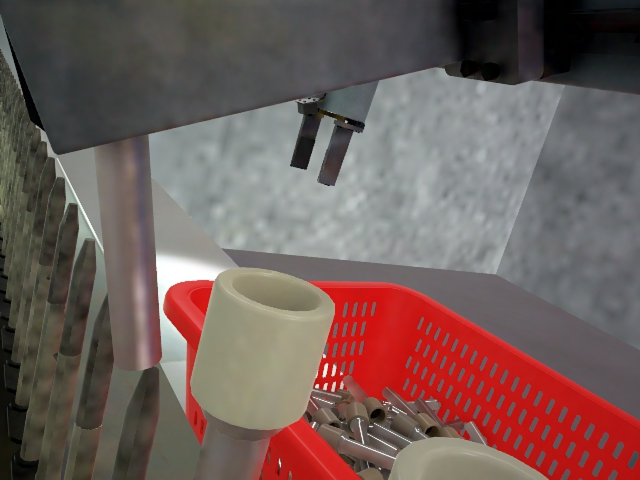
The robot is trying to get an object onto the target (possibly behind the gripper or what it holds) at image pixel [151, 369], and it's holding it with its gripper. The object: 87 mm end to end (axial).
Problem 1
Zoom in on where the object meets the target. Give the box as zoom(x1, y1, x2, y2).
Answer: zoom(70, 240, 210, 380)
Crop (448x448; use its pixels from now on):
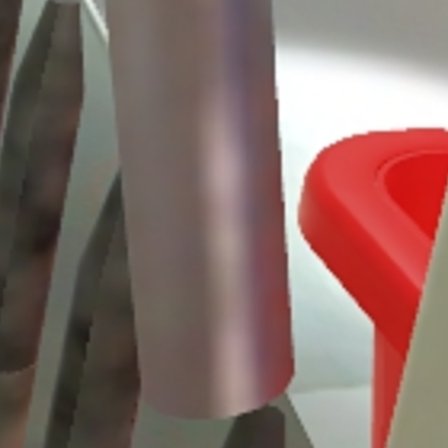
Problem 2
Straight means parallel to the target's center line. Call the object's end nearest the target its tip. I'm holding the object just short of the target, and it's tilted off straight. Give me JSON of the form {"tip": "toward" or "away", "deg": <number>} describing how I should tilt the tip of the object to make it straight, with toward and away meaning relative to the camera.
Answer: {"tip": "toward", "deg": 3}
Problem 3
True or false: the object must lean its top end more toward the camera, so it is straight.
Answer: False
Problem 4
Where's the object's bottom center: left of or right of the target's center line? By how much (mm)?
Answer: left, 4.0 mm
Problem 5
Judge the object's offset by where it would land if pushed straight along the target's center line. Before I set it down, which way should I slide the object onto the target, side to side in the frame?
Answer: Right
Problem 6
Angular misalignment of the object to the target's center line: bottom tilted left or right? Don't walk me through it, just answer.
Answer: right
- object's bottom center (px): (218, 378)
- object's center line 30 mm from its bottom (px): (191, 40)
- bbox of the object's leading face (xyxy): [141, 340, 293, 419]
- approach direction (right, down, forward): [-0.26, 0.94, 0.24]
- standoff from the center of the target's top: 2.8 mm
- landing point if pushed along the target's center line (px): (212, 407)
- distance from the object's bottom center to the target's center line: 4.0 mm
